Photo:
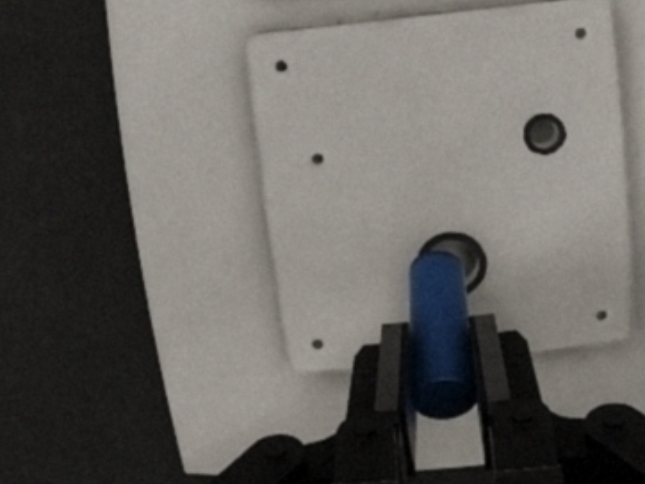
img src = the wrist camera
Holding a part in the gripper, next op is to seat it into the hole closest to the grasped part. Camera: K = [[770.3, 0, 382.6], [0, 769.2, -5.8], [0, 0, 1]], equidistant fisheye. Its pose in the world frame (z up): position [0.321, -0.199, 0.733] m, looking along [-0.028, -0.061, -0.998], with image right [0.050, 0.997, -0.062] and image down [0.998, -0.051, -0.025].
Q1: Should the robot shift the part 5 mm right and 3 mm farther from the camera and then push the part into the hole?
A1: Not yet. Tilt the part's rear end 21° closer to the camera, pivoting on its leading end. Then make that move, and guide it straight in.
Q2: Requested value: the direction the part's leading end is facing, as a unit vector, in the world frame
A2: [-0.36, -0.03, -0.93]
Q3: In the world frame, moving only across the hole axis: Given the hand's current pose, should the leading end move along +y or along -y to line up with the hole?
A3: +y
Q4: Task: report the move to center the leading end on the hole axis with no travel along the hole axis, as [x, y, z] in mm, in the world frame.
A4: [2.8, 4.7, 0.0]
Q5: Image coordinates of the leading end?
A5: [436, 270]
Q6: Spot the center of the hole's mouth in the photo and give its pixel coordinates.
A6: [451, 265]
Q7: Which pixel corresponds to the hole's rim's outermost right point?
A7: [479, 263]
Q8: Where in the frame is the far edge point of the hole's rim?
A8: [452, 290]
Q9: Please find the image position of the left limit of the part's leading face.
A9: [408, 272]
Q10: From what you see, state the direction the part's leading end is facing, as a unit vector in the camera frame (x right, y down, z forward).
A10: [0.01, -0.33, 0.94]
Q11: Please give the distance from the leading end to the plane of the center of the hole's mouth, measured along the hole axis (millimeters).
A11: 12 mm
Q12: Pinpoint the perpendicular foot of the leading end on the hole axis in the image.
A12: [452, 278]
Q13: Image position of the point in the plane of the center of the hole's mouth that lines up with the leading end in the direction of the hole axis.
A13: [436, 257]
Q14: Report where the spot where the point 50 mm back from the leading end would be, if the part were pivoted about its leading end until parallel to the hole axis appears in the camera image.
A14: [437, 340]
